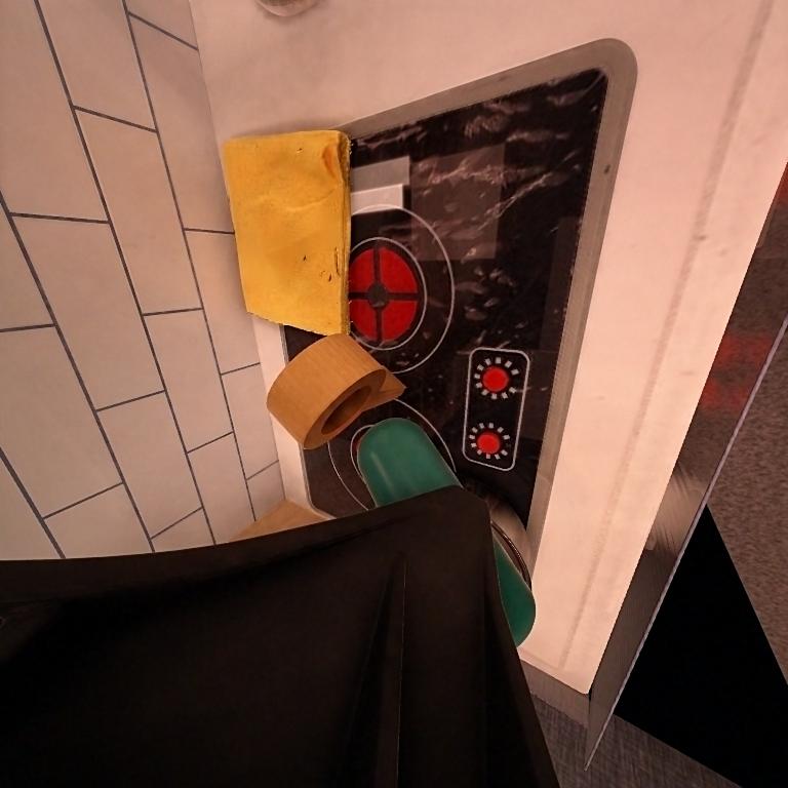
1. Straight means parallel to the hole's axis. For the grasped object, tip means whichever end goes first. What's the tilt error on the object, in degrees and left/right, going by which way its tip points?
13° right

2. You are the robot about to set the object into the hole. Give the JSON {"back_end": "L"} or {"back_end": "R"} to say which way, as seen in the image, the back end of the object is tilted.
{"back_end": "L"}

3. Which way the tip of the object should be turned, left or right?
It should be turned to the left.

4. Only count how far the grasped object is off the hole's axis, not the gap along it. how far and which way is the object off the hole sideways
3.5 mm right

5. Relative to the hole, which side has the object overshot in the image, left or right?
Right

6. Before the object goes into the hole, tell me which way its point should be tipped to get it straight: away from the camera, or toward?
Toward

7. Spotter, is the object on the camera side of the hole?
Yes

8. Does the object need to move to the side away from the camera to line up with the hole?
Yes

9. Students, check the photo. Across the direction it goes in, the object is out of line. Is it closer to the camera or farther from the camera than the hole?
Closer
